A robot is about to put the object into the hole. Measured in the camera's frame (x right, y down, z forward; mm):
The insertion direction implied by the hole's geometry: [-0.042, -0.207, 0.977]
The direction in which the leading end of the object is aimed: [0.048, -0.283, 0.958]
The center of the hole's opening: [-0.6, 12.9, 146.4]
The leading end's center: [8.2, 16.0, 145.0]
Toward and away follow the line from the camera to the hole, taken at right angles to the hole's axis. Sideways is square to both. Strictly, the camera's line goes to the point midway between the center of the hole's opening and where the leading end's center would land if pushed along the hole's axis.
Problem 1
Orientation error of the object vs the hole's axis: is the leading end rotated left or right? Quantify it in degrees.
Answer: 6.0 degrees right
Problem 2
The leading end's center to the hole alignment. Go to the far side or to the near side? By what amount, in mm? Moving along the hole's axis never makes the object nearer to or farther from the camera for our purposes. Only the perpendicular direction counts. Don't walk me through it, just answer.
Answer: 4.5 mm to the near side
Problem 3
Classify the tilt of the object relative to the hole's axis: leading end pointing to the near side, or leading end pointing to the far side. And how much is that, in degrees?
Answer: 3.3 degrees to the near side
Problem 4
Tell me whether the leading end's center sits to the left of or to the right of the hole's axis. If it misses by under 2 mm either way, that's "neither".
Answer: right
